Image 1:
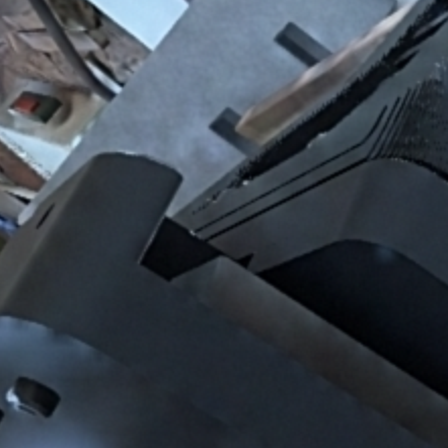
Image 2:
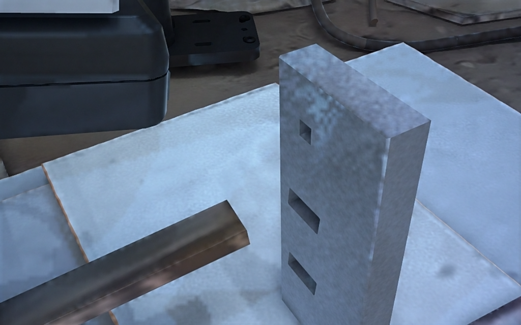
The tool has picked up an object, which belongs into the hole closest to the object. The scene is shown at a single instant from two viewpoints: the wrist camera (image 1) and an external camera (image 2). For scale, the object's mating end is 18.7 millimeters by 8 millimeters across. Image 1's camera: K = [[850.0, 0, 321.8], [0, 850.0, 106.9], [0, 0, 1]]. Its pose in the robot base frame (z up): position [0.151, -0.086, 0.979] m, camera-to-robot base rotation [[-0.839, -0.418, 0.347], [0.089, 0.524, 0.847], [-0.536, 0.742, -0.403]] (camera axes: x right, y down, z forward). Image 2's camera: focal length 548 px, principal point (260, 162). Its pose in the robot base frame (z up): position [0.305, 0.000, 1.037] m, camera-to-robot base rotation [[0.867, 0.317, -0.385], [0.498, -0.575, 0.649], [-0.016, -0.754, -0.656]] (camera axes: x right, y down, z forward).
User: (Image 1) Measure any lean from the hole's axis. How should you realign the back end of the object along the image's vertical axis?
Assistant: Tilt it down
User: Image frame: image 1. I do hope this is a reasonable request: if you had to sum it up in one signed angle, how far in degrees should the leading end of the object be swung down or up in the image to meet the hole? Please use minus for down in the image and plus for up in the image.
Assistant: +4°
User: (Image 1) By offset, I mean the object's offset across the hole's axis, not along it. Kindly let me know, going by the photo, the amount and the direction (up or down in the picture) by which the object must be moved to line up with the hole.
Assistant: Up, 6 mm
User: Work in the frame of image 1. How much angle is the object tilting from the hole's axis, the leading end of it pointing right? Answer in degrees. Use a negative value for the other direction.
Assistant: -12
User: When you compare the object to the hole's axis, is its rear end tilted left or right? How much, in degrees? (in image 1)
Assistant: Right, 12°
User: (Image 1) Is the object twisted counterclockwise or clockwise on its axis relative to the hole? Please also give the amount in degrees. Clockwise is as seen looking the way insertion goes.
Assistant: Counterclockwise, 6°
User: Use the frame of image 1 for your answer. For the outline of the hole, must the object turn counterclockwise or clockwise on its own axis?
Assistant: Clockwise
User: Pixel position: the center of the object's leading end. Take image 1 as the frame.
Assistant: (268, 137)
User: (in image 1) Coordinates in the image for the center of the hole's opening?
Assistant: (243, 135)
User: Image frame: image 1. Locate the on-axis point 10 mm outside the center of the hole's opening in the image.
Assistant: (252, 127)
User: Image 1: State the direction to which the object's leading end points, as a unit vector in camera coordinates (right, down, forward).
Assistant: [-0.52, 0.30, 0.80]
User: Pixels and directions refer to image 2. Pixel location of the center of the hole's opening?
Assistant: (303, 210)
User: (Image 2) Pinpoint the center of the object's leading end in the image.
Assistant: (239, 220)
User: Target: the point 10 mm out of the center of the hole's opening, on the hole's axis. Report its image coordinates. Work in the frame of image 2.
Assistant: (278, 221)
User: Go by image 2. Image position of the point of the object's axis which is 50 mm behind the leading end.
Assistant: (96, 287)
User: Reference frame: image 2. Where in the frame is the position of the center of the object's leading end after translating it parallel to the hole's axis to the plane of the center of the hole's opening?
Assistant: (297, 195)
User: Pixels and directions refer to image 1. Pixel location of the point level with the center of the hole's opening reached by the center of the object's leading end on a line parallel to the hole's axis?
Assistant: (246, 155)
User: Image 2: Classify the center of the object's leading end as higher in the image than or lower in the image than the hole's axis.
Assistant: Higher
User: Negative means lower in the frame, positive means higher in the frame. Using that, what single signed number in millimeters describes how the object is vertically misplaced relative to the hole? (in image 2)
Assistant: +6 mm
